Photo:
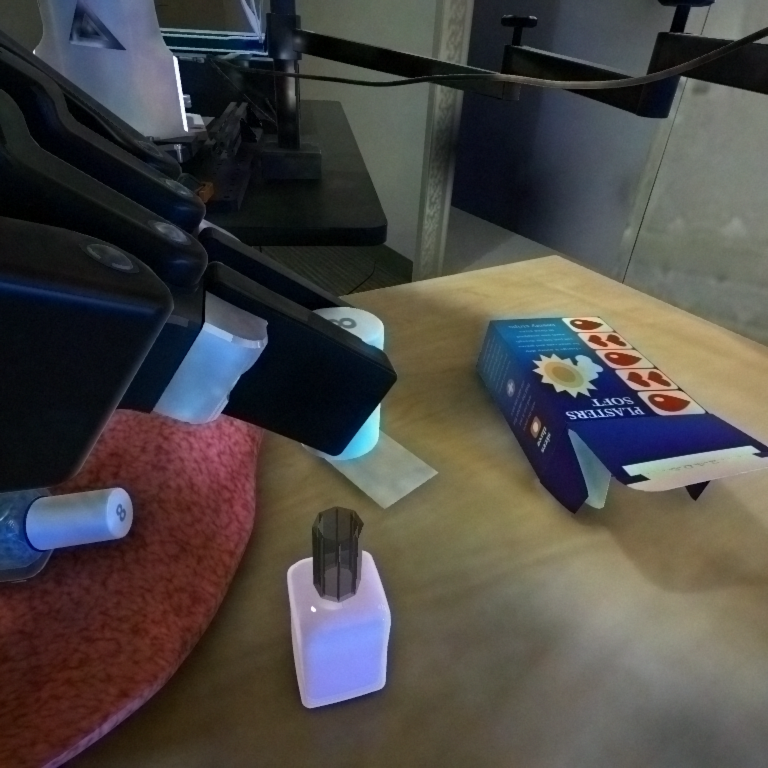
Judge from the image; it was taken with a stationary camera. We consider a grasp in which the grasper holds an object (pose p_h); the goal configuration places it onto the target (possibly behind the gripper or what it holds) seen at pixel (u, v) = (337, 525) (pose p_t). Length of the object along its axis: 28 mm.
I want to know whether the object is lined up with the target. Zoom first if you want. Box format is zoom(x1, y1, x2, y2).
zoom(160, 260, 530, 630)
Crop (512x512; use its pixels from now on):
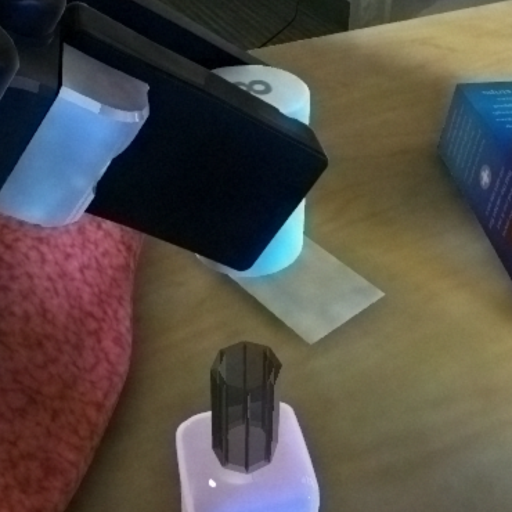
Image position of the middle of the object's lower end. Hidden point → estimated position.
(247, 241)
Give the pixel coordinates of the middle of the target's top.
(246, 366)
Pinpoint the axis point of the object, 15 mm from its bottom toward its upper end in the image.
(248, 162)
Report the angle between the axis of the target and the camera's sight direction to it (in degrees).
42°
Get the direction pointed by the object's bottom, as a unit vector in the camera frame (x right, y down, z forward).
[-0.06, 0.84, 0.54]
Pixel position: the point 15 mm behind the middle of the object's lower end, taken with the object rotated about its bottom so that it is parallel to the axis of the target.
(247, 163)
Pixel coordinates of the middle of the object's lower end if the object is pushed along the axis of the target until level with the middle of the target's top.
(247, 380)
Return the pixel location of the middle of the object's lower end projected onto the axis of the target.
(246, 228)
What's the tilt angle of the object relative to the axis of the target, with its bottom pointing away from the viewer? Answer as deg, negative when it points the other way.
-1
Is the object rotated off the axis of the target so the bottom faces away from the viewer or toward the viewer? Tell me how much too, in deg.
toward, 1°
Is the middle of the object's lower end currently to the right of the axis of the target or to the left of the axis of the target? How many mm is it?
right, 0.2 mm
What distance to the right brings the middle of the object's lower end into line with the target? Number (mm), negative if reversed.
-0.2
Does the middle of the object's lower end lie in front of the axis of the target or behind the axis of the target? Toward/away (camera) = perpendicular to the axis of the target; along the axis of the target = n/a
in front
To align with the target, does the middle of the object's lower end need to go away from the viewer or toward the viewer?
away
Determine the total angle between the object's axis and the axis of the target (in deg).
1°
